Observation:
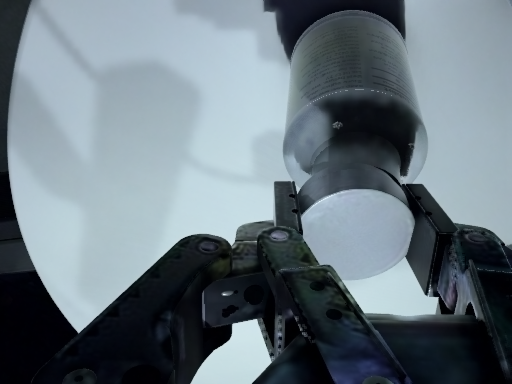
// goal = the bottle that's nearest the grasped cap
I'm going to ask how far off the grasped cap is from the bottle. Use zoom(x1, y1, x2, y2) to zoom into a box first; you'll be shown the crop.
zoom(270, 140, 460, 330)
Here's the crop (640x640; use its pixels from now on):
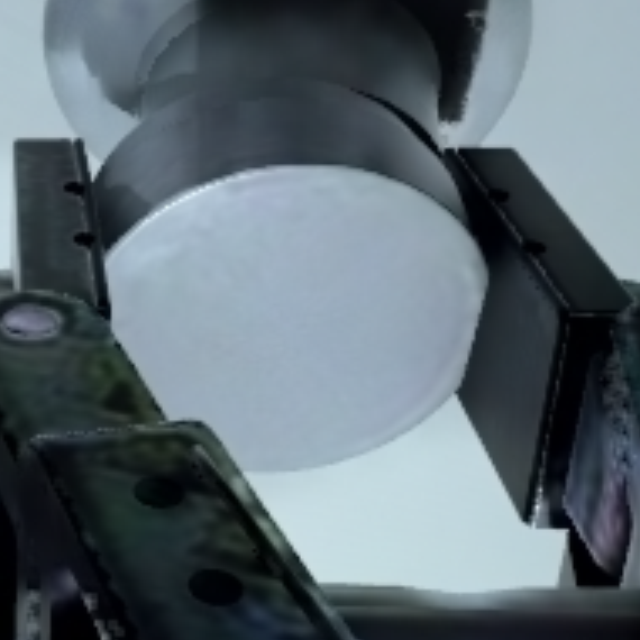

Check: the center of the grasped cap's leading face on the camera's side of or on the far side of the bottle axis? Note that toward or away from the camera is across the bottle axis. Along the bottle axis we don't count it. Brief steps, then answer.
Leading end at x=258, y=225, bottle at x=291, y=194
Gap along the axis ≈ 6.0 mm
Pushed straight on, it lands at x=256, y=184
Its miss has a component of 12.6 px towards the camera
Scale that way ≈ 6.55 px/mm
Offset = 12.6 / 6.55 = 1.9 mm
So: camera's side

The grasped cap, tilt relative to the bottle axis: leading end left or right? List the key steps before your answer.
Leading end at x=258, y=225
10 mm back along its center line: x=272, y=287
If it were straight, that would be at x=261, y=298
The difference has a component of 11.5 px right
At about 10.27 px/mm, that's 11.5 / 10.27 = 1.1 mm
Its back end leans asin(1.1 / 10) = 6° that way, so its leading end points left
So: left

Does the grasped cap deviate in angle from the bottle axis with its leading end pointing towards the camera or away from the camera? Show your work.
Leading end at x=258, y=225
10 mm back along its center line: x=272, y=287
If it were straight, that would be at x=261, y=298
The difference has a component of 9.6 px towards the camera
At about 6.6 px/mm, that's 9.6 / 6.6 = 1.5 mm
Its back end leans asin(1.5 / 10) = 9° that way, so its leading end points away from the camera
So: away

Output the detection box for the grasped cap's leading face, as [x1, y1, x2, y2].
[83, 77, 437, 355]

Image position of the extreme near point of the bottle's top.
x=286, y=82

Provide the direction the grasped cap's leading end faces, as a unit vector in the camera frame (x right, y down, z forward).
[0.01, -0.59, 0.81]

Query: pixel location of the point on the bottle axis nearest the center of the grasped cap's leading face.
x=294, y=236
